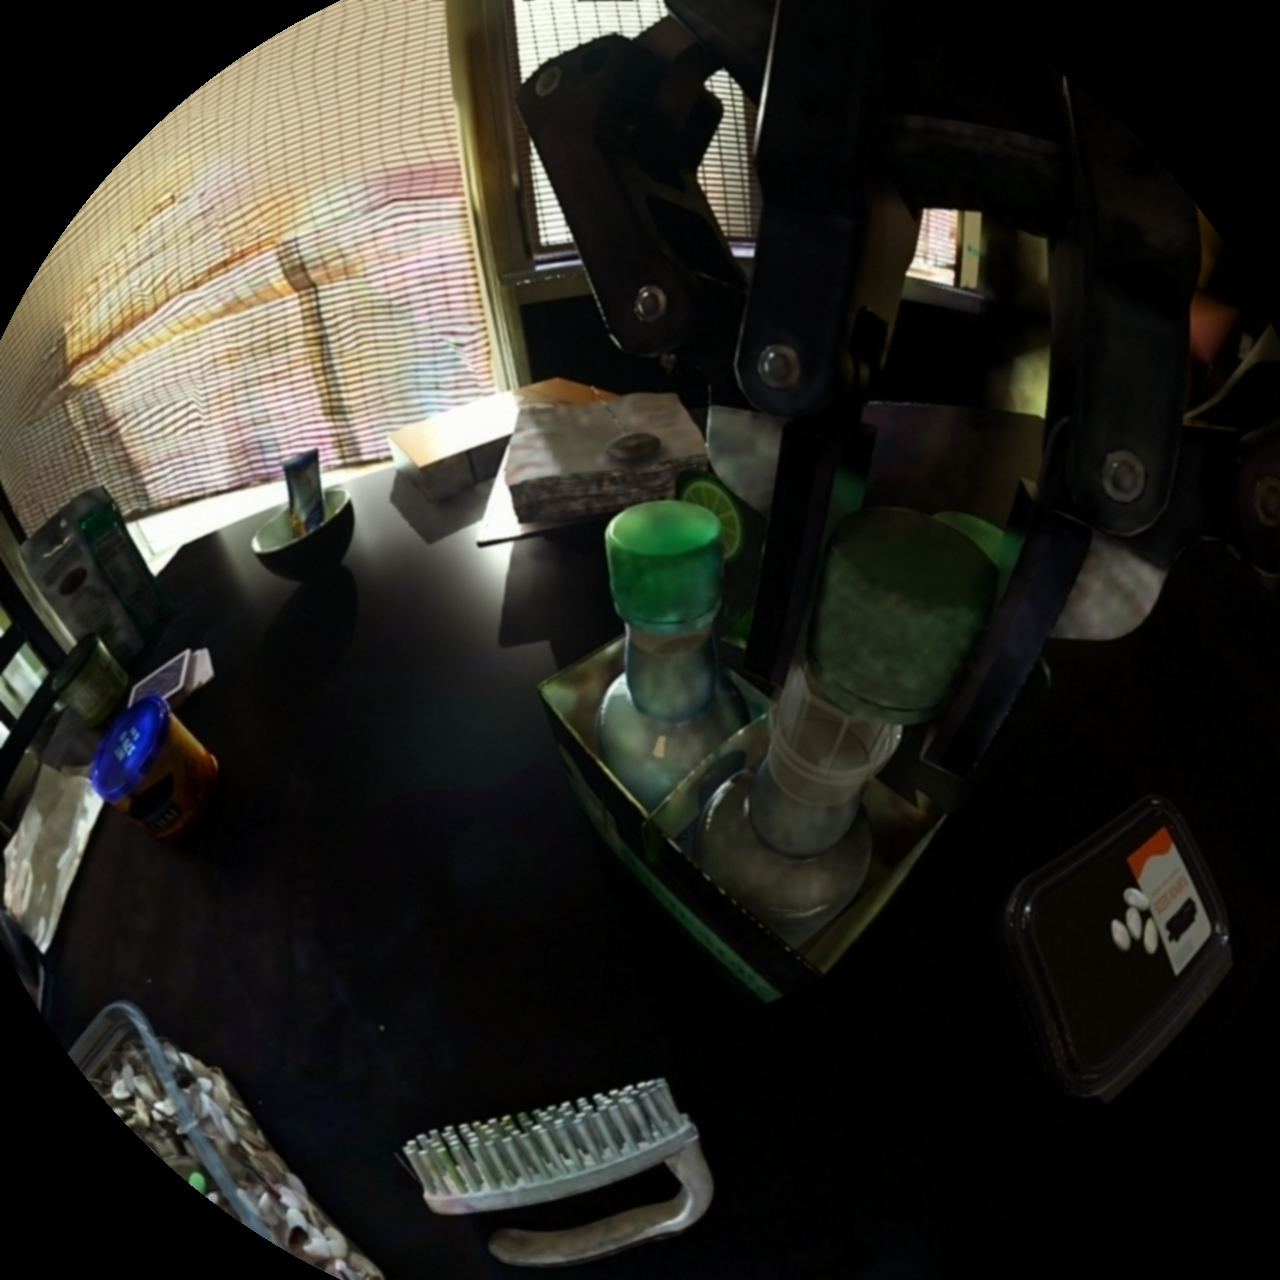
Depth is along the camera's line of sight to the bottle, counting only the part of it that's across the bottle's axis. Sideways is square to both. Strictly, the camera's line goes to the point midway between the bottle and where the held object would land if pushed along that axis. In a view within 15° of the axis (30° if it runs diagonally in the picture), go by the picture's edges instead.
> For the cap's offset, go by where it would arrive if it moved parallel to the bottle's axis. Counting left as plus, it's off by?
-3.9 mm
